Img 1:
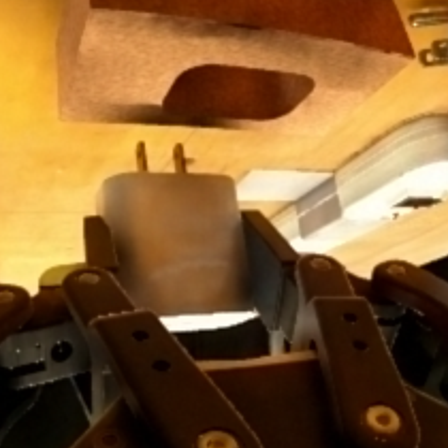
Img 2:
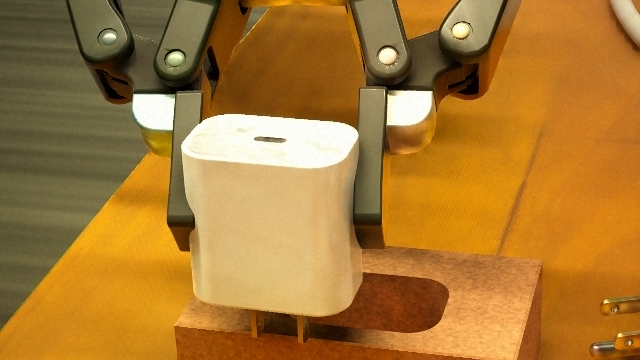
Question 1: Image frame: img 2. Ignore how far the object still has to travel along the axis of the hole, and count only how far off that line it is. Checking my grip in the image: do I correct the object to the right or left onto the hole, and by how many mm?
Right, 24 mm
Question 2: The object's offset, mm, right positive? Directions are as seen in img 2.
-24 mm
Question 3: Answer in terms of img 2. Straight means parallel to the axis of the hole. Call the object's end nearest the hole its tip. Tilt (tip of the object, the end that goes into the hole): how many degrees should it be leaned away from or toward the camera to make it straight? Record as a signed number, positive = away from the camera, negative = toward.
2°
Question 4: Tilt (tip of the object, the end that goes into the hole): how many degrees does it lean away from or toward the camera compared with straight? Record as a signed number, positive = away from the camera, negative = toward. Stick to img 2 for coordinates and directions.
-2°
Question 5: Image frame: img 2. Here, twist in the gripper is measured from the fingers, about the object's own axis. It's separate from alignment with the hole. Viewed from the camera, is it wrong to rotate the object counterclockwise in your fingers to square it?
No
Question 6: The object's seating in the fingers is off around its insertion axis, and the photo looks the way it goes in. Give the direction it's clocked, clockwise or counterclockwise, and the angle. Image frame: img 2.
clockwise, 10°
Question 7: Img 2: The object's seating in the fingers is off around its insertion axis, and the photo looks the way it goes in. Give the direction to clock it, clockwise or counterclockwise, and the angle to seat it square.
counterclockwise, 10°
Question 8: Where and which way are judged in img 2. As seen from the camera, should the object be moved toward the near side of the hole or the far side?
far
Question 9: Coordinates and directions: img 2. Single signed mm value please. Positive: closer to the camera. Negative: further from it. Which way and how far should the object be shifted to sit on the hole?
-22
